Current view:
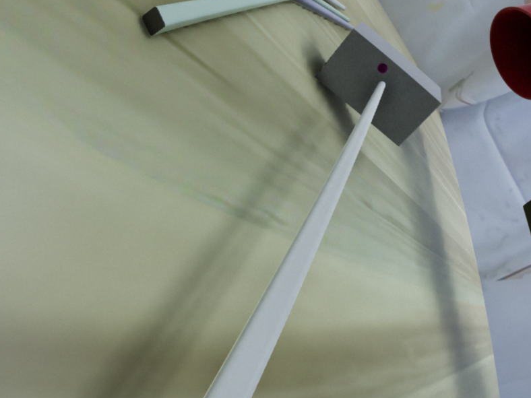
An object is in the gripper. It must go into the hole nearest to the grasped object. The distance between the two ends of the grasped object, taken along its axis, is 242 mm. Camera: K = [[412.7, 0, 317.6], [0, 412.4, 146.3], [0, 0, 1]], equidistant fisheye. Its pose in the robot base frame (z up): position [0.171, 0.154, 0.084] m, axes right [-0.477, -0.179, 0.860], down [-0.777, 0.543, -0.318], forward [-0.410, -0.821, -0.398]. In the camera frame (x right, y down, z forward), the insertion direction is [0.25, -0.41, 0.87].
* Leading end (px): [382, 84]
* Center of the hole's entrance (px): [382, 68]
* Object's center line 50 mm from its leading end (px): [367, 114]
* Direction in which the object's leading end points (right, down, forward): [0.27, -0.41, 0.87]
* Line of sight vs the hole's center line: 15°
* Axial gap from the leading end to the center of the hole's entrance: 6.1 mm
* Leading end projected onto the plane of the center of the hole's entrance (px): [383, 81]
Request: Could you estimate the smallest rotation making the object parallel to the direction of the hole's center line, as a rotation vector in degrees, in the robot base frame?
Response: [1, 0, 1]
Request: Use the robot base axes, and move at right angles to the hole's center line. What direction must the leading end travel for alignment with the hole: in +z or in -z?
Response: +z
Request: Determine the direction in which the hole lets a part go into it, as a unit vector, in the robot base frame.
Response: [-0.16, -0.99, 0.00]
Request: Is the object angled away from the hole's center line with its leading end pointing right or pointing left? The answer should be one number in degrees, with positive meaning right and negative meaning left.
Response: 1
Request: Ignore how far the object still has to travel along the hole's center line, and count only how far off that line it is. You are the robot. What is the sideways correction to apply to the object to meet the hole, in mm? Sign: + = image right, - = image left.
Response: -3.2 mm
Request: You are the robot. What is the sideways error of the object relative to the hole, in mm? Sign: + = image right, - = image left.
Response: +3.2 mm
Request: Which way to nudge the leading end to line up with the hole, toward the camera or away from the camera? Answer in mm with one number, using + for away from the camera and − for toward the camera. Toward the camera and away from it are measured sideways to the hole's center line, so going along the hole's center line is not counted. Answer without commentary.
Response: -6.9
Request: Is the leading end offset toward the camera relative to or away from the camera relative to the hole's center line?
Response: Away
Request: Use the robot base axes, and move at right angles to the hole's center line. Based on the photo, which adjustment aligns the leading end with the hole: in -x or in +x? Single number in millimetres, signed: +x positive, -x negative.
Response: 7.0
